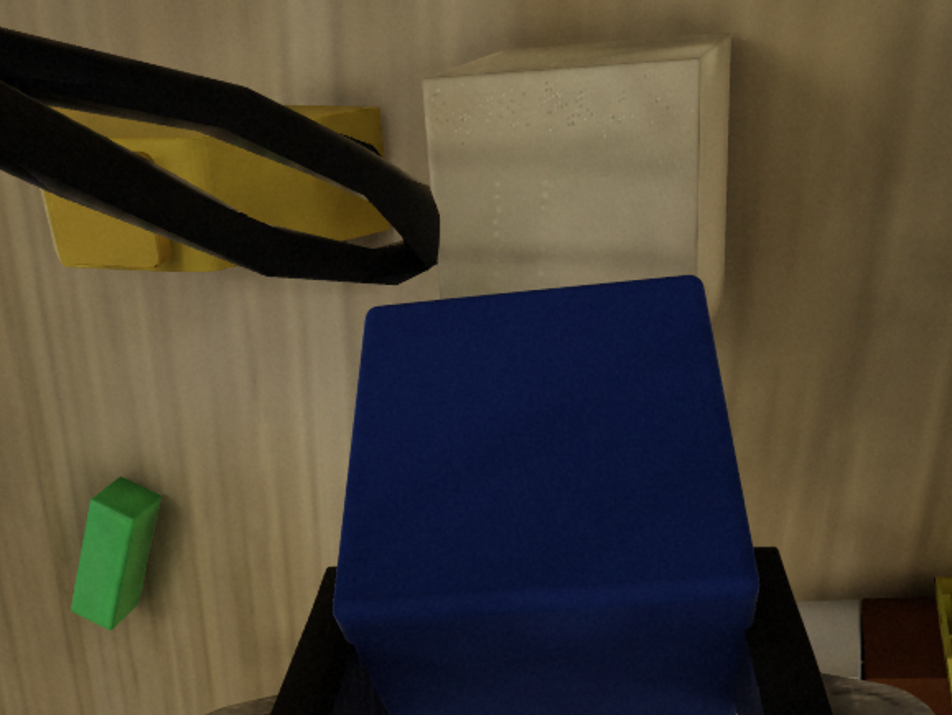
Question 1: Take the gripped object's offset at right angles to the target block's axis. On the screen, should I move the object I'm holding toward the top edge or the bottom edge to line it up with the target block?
top

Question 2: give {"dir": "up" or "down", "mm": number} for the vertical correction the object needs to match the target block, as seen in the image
{"dir": "up", "mm": 16.4}

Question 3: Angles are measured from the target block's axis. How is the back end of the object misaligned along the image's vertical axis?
Tilted down

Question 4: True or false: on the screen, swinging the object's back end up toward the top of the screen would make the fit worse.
False

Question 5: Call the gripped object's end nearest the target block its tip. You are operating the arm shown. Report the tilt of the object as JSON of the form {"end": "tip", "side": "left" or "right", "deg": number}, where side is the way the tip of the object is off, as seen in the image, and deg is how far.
{"end": "tip", "side": "left", "deg": 14}

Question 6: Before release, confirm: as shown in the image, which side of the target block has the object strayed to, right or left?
Right
